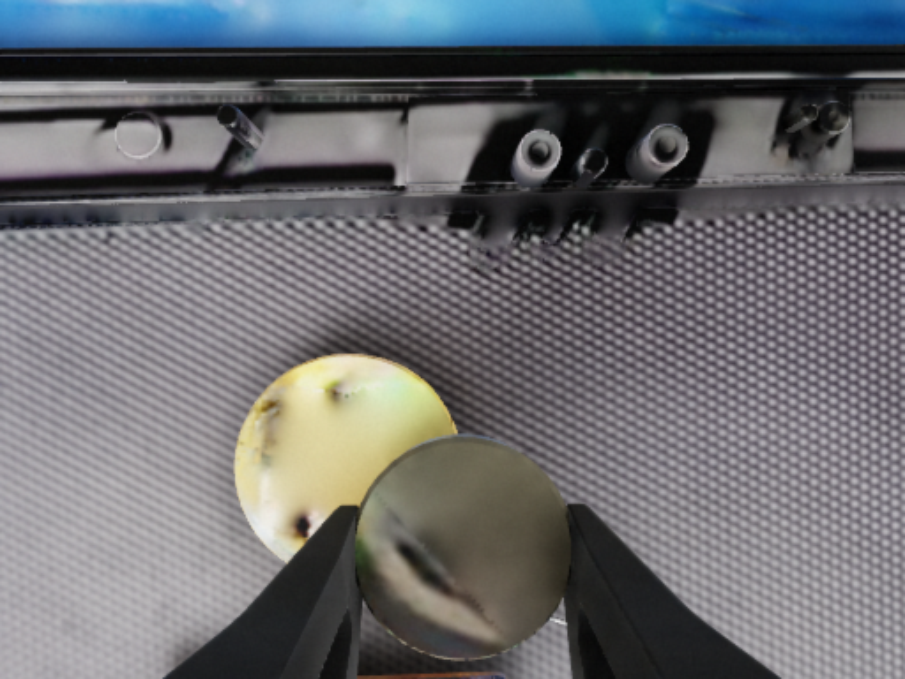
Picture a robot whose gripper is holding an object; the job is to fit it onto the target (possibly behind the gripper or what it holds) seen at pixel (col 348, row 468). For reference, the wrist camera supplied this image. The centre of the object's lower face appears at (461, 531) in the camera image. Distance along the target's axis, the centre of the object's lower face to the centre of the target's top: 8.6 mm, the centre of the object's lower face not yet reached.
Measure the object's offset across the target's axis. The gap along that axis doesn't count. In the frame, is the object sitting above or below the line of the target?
Below

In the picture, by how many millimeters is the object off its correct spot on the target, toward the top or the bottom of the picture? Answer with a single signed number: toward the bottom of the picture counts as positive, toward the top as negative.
+8 mm

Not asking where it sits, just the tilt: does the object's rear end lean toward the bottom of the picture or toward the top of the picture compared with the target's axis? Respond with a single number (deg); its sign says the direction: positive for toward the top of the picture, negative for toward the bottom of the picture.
1
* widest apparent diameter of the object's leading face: 197 px
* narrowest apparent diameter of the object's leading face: 195 px
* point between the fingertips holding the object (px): (462, 535)
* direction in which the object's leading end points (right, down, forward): [0.00, 0.00, 1.00]
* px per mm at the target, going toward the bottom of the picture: 5.9
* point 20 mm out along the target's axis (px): (328, 498)
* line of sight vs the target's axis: 14°
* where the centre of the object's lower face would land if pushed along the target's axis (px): (460, 516)
